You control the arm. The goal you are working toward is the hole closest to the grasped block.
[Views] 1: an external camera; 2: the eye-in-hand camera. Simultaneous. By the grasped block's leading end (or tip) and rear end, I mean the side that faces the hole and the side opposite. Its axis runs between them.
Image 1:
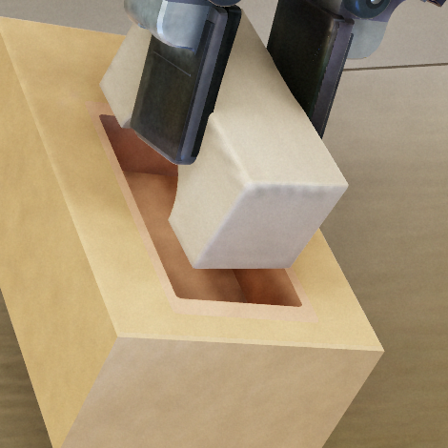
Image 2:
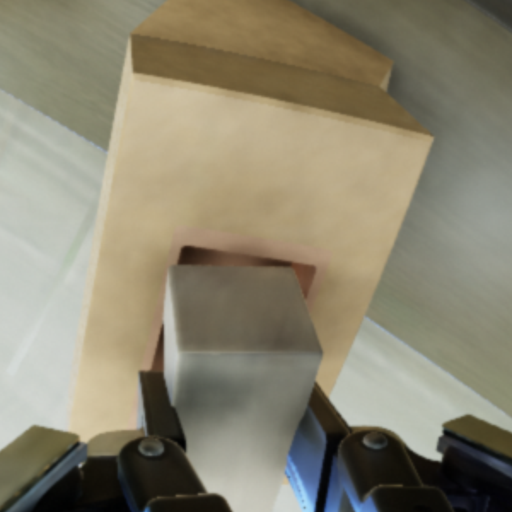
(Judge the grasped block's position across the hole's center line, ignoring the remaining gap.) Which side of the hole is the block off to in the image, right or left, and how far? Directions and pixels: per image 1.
Left, 4.7 mm

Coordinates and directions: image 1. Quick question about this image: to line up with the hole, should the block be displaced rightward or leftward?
It should be displaced rightward.

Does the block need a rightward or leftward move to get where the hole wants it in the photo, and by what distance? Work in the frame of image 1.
Rightward, 4.7 mm

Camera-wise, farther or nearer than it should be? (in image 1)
Farther

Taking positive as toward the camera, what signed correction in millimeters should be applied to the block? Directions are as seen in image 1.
+2.1 mm

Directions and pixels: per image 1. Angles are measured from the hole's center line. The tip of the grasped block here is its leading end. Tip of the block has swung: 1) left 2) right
1

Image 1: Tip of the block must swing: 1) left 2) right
2

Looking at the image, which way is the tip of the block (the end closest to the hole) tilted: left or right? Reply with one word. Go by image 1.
left

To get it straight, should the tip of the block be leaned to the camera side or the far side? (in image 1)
Lean it 3° to the camera side.

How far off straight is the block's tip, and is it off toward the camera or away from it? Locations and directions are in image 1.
3°, away from the camera

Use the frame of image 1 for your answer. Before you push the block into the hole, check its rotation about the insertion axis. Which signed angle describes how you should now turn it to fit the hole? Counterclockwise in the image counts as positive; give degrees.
-8°

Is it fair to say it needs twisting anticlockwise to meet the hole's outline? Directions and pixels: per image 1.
No
